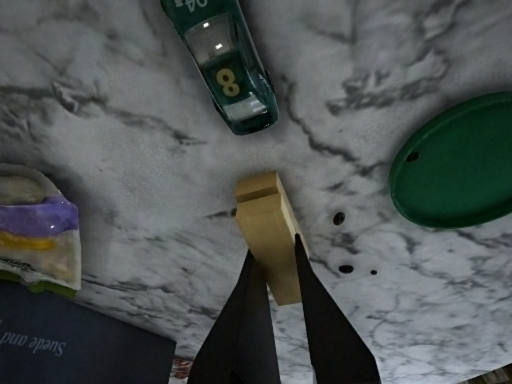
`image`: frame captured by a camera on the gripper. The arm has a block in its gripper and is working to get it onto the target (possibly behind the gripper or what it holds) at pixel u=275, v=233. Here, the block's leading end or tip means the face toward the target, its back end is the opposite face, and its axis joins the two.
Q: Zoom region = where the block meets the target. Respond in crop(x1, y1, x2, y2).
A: crop(210, 130, 390, 310)
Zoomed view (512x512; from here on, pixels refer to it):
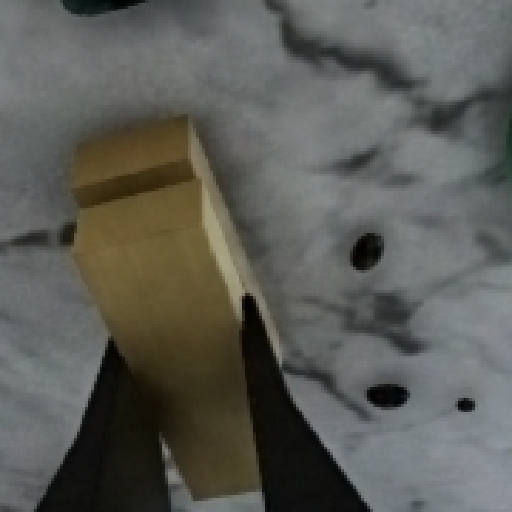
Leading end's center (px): [197, 329]
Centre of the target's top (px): [187, 294]
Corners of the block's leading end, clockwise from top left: [79, 208], [201, 176], [296, 431], [193, 449]
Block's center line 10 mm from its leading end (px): [197, 363]
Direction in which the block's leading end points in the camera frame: [0.07, -0.54, 0.84]
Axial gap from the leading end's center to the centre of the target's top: 8 mm
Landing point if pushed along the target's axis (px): [196, 300]
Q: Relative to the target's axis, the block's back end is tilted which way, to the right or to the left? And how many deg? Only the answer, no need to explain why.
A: Left, 1°
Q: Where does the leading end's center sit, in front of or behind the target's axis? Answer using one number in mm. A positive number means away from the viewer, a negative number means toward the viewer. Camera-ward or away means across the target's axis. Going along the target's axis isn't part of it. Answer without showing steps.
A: 2
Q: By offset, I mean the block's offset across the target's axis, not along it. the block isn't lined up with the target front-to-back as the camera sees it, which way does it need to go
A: forward, toward the camera
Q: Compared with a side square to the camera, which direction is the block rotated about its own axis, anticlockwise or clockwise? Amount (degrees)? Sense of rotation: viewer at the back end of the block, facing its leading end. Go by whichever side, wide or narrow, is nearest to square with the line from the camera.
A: Anticlockwise, 17°
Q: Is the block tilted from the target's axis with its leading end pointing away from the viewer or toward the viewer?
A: Away
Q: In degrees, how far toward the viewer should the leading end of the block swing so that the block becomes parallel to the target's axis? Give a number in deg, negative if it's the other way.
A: 8
